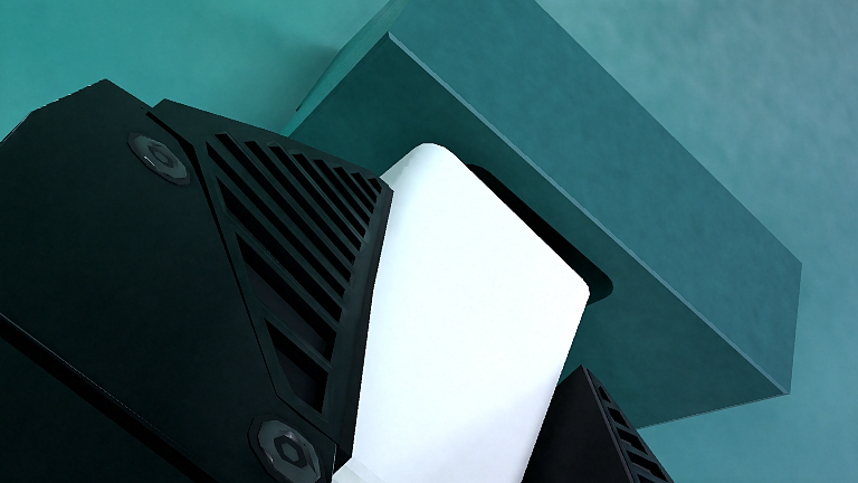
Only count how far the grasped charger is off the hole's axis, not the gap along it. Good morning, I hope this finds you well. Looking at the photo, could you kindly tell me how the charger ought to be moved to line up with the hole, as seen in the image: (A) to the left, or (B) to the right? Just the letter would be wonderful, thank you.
B
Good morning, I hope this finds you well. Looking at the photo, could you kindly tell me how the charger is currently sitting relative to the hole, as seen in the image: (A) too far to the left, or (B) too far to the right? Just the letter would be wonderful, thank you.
A
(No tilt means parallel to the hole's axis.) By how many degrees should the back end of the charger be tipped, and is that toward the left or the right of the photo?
3°, toward the right.
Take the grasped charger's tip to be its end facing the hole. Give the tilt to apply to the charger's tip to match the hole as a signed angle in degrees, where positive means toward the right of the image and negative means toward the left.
-3°
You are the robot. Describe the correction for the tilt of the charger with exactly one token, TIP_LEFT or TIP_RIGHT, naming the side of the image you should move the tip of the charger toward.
TIP_LEFT
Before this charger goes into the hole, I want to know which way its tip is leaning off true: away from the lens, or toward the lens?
Away from the lens
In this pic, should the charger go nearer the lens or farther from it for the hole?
Farther
